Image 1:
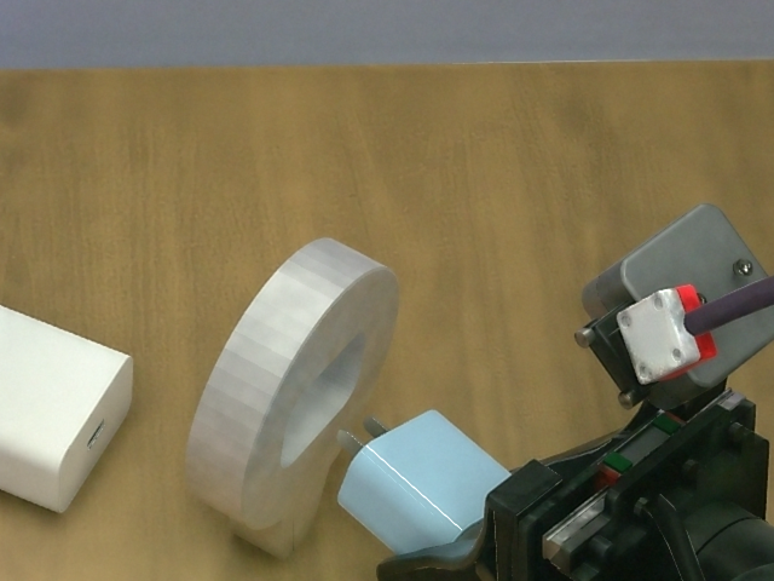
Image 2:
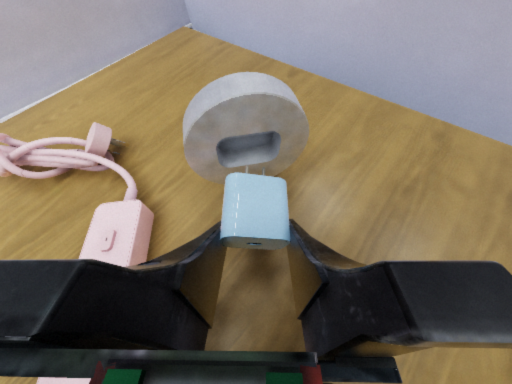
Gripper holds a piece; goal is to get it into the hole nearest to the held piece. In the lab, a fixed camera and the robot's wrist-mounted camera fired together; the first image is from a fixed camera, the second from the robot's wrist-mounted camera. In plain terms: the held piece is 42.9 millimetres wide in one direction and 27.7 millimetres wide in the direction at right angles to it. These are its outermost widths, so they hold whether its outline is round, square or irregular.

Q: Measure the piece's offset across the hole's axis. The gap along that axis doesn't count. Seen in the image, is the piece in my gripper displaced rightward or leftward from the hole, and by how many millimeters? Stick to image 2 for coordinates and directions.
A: Rightward, 1.1 mm
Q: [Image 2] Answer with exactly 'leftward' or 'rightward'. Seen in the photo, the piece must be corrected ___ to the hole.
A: leftward
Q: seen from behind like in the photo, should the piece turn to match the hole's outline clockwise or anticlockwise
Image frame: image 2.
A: anticlockwise
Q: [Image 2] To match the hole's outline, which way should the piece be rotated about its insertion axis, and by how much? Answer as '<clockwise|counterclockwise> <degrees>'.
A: counterclockwise 10
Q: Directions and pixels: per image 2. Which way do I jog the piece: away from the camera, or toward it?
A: toward
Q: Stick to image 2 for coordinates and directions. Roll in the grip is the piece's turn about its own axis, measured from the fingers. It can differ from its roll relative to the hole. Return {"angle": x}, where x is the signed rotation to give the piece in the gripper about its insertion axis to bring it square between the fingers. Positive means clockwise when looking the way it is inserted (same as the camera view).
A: {"angle": -14}
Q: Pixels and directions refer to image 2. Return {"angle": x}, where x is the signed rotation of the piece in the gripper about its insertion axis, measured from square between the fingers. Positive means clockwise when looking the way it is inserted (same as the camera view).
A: {"angle": 14}
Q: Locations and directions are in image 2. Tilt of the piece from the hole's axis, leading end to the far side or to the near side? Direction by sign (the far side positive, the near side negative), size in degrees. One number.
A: 0
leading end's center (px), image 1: (352, 425)
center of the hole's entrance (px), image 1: (323, 399)
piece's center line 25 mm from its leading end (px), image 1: (407, 474)
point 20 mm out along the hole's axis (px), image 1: (377, 428)
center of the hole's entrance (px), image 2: (249, 150)
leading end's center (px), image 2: (255, 166)
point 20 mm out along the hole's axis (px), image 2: (255, 171)
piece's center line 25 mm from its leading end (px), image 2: (254, 196)
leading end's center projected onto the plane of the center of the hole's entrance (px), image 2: (252, 156)
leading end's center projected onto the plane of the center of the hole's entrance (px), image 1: (325, 411)
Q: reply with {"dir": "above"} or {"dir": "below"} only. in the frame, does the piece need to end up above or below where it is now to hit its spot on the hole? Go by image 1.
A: {"dir": "above"}
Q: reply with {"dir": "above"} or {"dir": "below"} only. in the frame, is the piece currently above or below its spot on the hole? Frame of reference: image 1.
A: {"dir": "below"}
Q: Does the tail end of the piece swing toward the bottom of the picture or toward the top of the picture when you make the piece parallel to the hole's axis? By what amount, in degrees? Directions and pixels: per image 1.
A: 12° up
